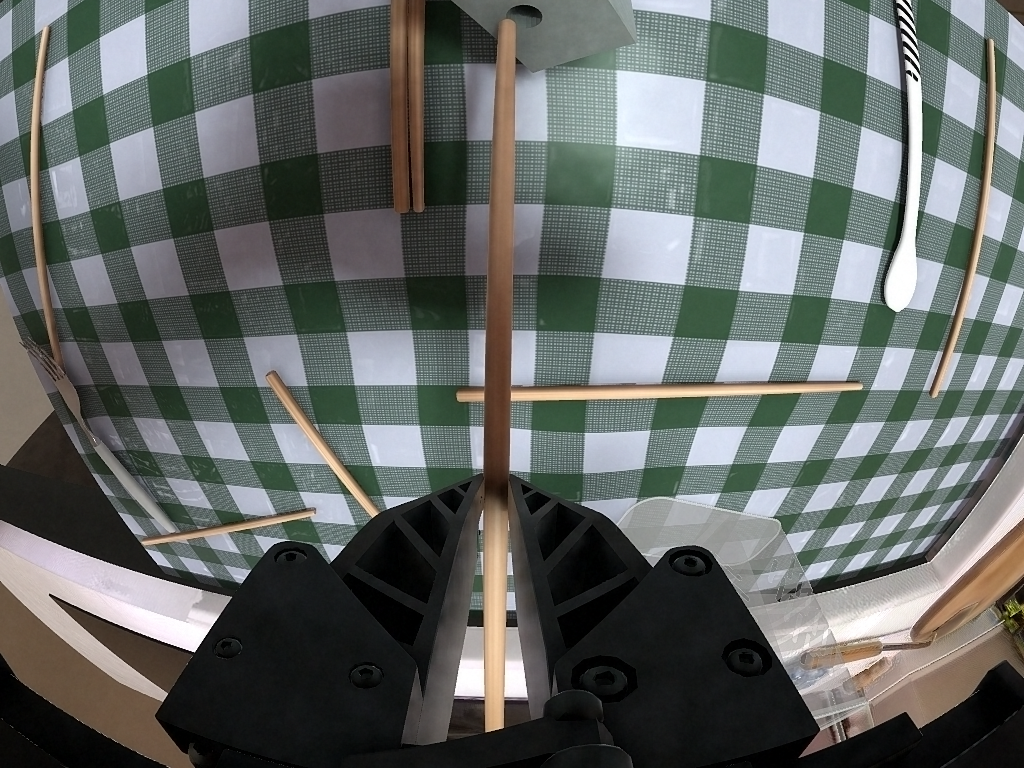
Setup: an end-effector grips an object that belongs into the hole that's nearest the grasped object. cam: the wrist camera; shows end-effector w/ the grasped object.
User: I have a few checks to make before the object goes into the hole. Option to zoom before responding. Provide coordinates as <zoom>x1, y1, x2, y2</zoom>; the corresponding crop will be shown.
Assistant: <zoom>440, 0, 580, 140</zoom>
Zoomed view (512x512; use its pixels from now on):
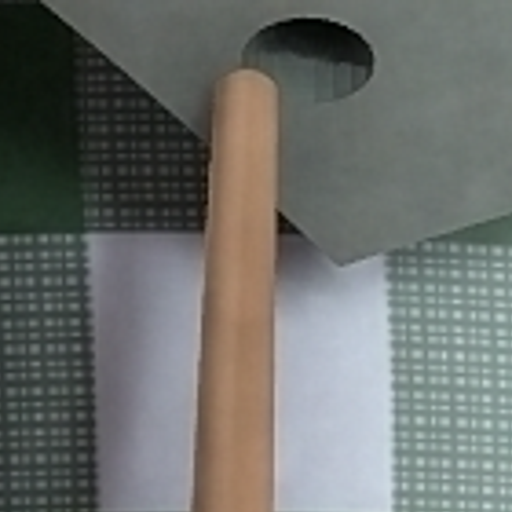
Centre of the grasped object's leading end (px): [246, 79]
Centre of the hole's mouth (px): [307, 62]
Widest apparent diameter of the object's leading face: 62 px
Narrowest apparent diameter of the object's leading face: 33 px
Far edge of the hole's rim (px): [305, 104]
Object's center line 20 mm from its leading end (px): [238, 303]
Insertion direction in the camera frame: [0.02, -1.00, 0.00]
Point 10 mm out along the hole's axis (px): [306, 154]
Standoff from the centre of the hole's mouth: 2.3 mm
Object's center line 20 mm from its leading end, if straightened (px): [238, 279]
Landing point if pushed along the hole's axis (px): [247, 58]
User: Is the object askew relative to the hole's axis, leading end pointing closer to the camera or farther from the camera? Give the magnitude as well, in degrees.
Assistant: 9° closer
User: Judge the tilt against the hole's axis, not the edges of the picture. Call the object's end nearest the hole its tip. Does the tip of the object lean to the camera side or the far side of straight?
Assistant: It leans to the camera side, by 9°.
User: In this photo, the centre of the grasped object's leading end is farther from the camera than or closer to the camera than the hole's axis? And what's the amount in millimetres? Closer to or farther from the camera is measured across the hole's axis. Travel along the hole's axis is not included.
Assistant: 0.2 mm closer
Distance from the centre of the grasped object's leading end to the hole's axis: 4.3 mm
